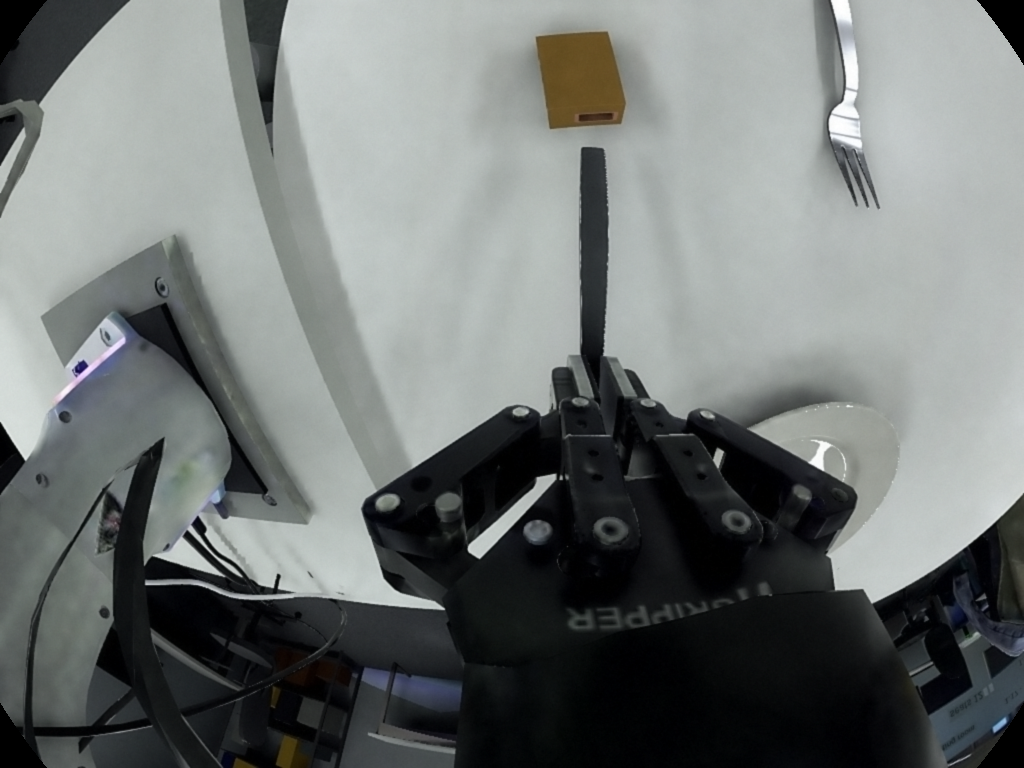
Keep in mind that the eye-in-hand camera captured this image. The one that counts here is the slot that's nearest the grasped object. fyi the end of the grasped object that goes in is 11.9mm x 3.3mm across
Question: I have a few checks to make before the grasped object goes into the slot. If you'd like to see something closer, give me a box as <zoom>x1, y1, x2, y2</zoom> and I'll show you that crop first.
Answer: <zoom>500, 60, 670, 230</zoom>
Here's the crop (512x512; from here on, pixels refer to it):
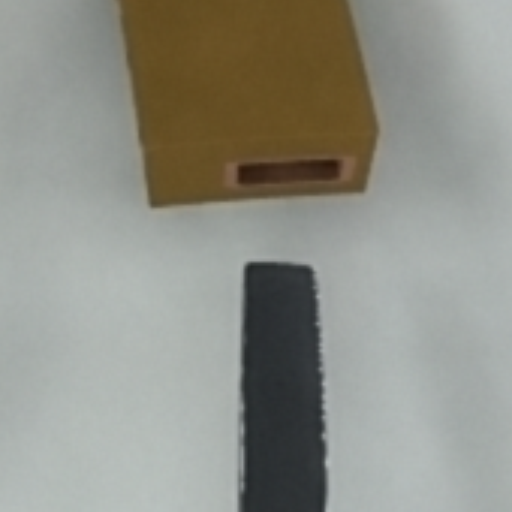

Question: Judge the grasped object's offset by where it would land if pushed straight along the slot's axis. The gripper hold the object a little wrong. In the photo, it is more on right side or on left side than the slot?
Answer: Left side

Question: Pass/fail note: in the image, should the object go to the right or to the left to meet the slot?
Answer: To the right

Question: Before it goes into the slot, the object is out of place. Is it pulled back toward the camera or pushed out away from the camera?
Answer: Pushed out

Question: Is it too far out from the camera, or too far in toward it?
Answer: Too far out from the camera, 3.0 mm.

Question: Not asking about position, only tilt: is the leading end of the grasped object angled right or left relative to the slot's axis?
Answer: Right

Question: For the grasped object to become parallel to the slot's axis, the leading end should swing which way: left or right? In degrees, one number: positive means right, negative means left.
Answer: -6.6
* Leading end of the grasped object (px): [279, 267]
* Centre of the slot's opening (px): [289, 172]
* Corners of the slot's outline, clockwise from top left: [237, 164], [343, 158], [339, 179], [236, 186]
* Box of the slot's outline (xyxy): [236, 158, 343, 186]
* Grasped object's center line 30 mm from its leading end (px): [283, 461]
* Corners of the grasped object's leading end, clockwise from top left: [244, 260], [316, 265], [313, 274], [242, 269]
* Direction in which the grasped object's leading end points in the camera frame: [0.02, -0.99, -0.11]
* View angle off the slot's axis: 60.3 degrees
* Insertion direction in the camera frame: [-0.09, -0.99, -0.10]
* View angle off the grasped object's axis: 63.5 degrees
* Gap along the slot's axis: 14.1 mm
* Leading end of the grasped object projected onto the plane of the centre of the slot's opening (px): [264, 184]
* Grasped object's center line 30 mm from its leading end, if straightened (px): [308, 461]
